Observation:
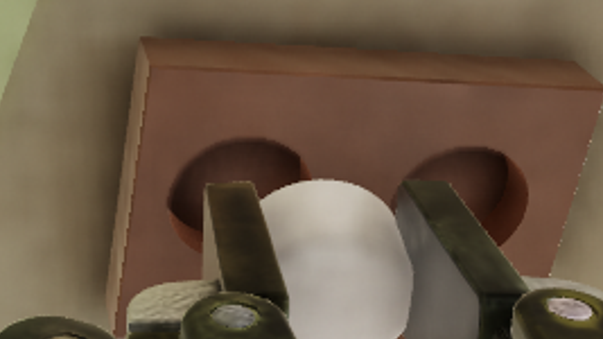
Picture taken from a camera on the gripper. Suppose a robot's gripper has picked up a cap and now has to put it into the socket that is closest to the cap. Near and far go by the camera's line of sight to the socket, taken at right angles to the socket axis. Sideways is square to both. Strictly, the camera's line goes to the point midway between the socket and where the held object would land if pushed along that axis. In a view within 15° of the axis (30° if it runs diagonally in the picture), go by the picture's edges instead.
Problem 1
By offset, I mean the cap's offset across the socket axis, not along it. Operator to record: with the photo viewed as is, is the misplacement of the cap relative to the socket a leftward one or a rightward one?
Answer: Rightward
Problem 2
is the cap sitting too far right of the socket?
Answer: yes
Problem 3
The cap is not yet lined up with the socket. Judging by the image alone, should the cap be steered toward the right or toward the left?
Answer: Toward the left
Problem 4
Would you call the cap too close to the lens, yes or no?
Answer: Yes
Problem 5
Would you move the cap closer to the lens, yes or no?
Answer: No
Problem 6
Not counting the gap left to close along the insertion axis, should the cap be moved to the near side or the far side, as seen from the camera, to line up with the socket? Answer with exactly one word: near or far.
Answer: far
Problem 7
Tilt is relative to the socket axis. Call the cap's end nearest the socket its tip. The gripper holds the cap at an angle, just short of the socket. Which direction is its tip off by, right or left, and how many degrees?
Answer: Right, 8.2 degrees
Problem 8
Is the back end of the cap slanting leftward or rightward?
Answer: It slants leftward.
